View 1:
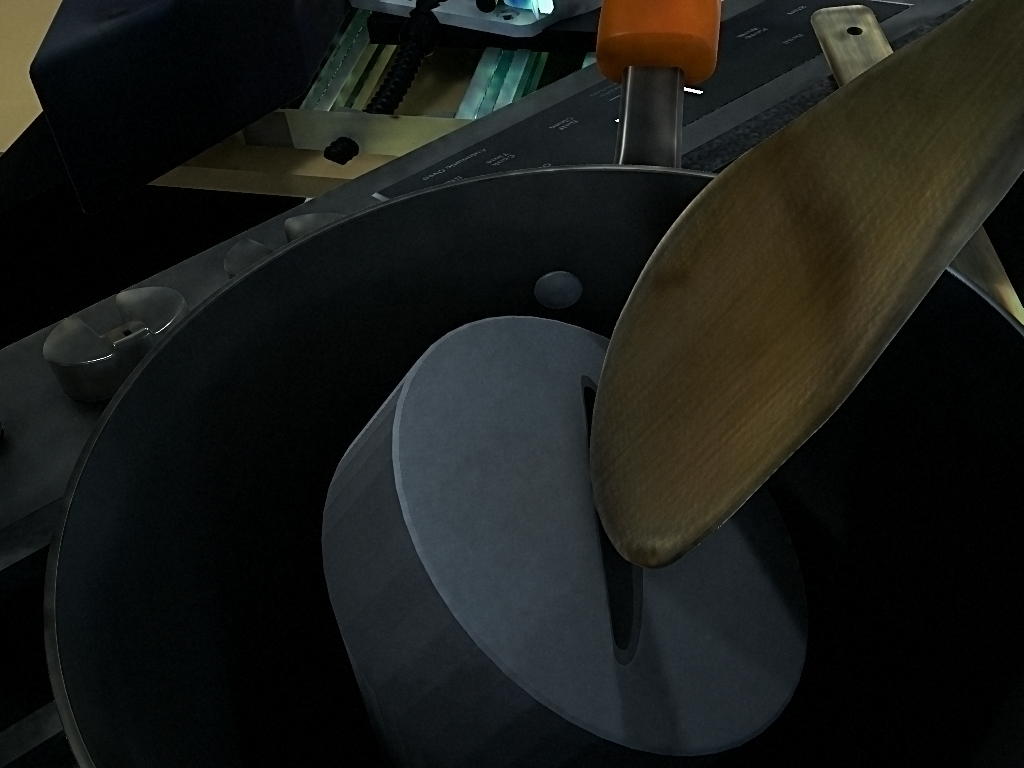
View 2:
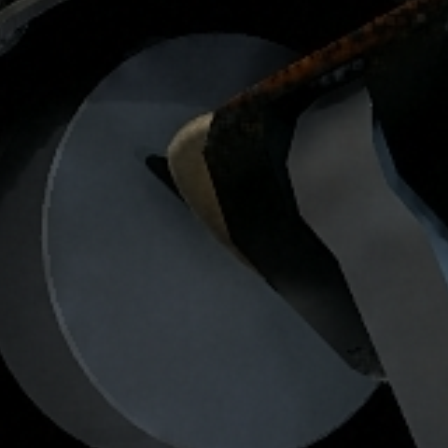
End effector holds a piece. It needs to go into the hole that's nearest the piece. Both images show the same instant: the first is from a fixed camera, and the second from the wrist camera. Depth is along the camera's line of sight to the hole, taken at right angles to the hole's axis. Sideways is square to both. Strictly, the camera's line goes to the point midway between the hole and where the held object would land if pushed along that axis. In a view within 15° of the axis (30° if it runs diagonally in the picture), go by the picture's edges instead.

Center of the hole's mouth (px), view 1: (616, 510)
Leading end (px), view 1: (601, 490)
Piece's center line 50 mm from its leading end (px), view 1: (765, 315)
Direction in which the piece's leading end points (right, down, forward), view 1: [-0.48, 0.62, 0.62]
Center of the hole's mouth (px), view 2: (249, 240)
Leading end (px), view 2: (233, 242)
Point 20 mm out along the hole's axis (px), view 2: (303, 227)
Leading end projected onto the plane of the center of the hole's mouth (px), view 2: (231, 243)
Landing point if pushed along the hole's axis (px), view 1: (600, 492)
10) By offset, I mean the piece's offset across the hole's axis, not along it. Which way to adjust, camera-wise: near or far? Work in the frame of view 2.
Far.
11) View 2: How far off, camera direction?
4.6 mm too close to the camera.
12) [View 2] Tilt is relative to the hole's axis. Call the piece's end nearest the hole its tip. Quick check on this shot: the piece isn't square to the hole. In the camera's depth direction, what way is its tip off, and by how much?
Away from the camera, 3°
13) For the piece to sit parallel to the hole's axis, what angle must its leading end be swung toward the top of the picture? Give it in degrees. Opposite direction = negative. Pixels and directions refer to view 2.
1
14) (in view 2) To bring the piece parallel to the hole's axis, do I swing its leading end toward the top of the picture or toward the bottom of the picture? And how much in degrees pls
Up, 1°
